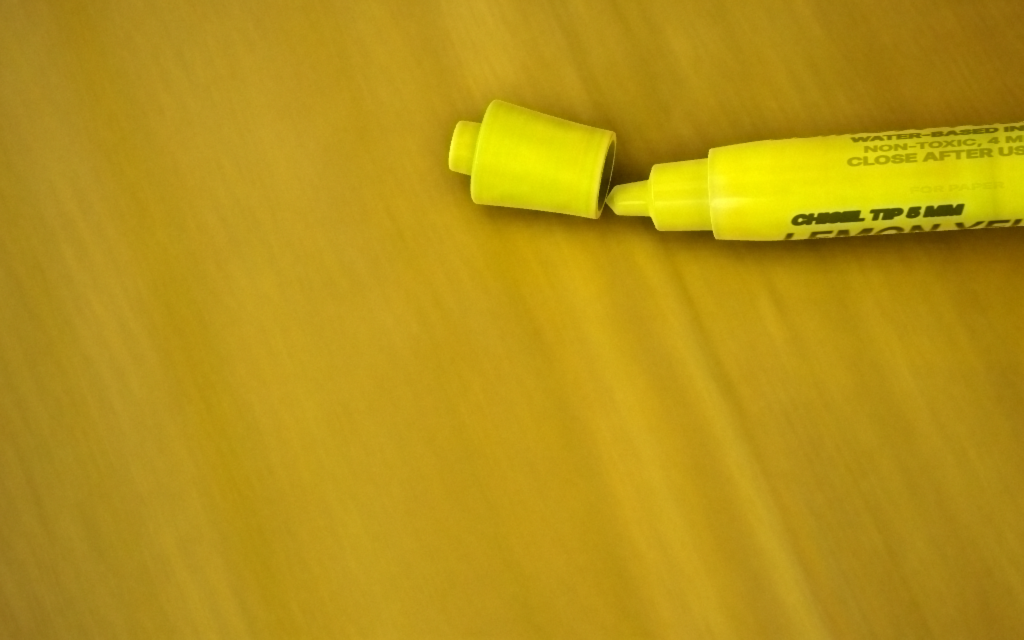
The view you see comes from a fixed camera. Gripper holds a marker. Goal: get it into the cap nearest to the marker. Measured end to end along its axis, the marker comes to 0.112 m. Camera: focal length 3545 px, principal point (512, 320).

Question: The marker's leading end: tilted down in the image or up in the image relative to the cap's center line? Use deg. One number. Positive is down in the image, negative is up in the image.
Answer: 15
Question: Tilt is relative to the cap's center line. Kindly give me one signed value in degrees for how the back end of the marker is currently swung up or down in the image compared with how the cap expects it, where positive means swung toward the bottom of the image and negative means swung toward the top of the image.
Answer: -15°
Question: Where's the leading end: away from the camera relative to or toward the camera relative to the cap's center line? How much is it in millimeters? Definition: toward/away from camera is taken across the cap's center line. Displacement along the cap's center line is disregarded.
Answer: 0 mm
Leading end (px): (604, 201)
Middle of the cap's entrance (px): (606, 175)
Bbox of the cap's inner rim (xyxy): [597, 140, 614, 211]
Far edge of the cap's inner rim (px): (610, 176)
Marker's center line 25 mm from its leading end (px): (746, 191)
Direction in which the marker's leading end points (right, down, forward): [-0.99, 0.06, 0.16]
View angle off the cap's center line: 83°
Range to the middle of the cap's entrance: 62.4 cm
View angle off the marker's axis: 82°
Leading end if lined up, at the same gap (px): (609, 176)
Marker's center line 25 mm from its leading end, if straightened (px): (744, 229)
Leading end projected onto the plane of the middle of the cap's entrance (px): (601, 200)
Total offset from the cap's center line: 4 mm
